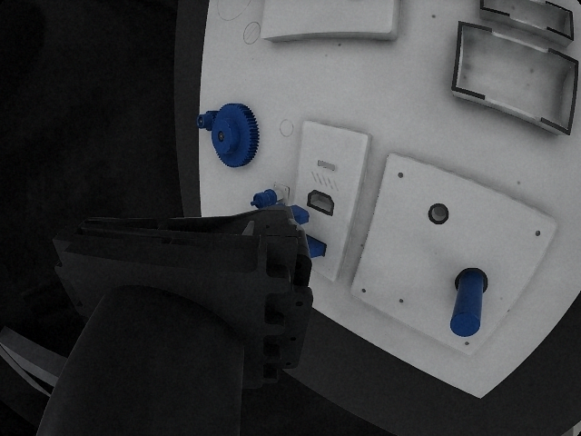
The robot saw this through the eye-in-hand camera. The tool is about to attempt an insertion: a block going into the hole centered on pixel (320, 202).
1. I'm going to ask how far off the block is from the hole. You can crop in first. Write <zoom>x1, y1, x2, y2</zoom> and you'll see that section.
<zoom>250, 160, 350, 260</zoom>
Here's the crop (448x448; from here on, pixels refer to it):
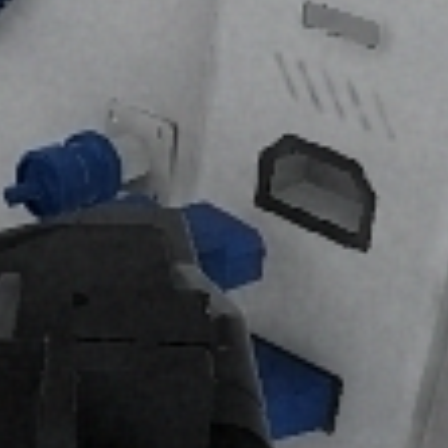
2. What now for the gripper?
Tilt the block's tail end 6 deg toward the bottom of the picture and 8 deg toward the viewer, pivoting on its leading end. Shift the block 1.3 mm toward the top of the picture and 9.9 mm toward the viewer. Then guide it straight in.
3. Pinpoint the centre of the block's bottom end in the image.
(228, 237)
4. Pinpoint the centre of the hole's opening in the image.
(315, 189)
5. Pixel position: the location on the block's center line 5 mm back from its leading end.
(205, 244)
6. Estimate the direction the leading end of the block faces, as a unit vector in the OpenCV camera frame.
[0.76, -0.24, 0.60]
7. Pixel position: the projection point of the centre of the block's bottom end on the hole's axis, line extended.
(268, 209)
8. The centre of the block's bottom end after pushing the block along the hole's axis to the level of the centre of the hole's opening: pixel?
(275, 215)
